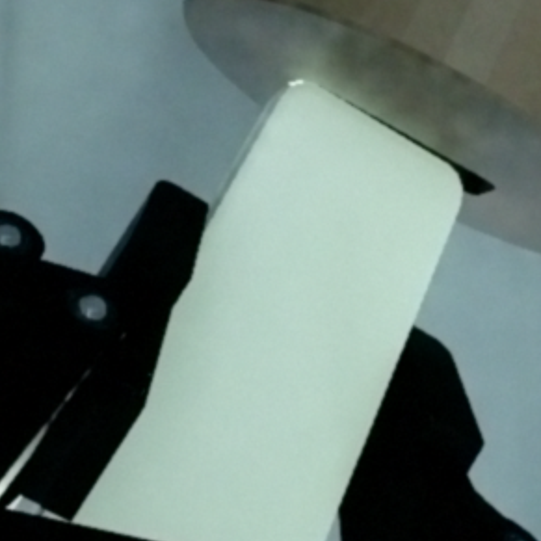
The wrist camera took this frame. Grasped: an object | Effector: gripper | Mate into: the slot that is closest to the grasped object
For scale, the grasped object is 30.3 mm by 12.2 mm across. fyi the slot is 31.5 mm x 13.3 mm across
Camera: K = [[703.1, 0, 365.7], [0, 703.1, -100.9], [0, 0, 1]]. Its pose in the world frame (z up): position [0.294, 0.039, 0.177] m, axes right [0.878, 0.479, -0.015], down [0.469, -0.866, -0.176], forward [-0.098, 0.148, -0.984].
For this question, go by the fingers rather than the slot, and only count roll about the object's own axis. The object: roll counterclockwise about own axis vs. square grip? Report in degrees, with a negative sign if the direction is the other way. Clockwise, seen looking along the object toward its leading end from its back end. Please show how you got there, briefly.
Across its leading end, its midline runs from (292, 77) to (454, 175)
Square in the fingers, that would run from (293, 76) to (452, 175)
So it's rolled about 3° counterclockwise
Answer: 3

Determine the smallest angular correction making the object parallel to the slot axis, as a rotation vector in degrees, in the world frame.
[-1, 0, 0]

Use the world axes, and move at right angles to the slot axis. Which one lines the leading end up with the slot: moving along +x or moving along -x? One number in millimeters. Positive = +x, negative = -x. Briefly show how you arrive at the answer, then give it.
Move right ≈ 3.7 mm, along [1.00, 0.03, 0.07]
Move to the far side ≈ 5.0 mm, along [0.08, -0.35, -0.93]
x: 3.7 × 1.0 + 5.0 × 0.08 = 4.1 mm
Answer: 4.1

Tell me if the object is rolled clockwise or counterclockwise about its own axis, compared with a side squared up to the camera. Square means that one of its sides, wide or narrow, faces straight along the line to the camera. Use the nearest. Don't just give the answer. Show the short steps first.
Across its leading end, its midline runs from (292, 77) to (454, 175)
Square to the camera, that would run from (290, 81) to (460, 173)
So it's rolled about 12° clockwise
Answer: Clockwise

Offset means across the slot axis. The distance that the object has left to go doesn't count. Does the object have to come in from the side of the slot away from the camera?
No

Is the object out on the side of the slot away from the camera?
No

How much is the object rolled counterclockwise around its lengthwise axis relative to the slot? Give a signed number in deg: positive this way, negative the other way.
-8

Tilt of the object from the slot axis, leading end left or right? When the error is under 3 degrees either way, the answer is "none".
none

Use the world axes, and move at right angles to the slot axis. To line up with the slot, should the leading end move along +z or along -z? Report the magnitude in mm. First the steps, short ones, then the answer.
Move right ≈ 3.7 mm, along [1.00, 0.03, 0.07]
Move to the far side ≈ 5.0 mm, along [0.08, -0.35, -0.93]
z: 3.7 × 0.07 + 5.0 × -0.93 = -4.4 mm
Answer: -z, 4.4 mm

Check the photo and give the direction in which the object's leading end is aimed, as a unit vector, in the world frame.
[0.00, 0.94, -0.33]

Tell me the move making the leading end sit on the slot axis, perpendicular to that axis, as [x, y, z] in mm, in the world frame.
[4.1, -1.6, -4.4]

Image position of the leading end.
(373, 126)

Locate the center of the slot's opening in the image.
(394, 140)

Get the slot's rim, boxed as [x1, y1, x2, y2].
[302, 79, 500, 196]

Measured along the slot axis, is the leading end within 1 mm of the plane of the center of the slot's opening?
Yes

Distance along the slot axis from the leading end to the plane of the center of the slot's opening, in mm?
0.8 mm

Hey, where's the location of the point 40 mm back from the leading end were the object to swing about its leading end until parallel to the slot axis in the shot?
(225, 426)

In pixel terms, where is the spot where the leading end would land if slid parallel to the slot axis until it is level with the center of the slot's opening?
(376, 121)
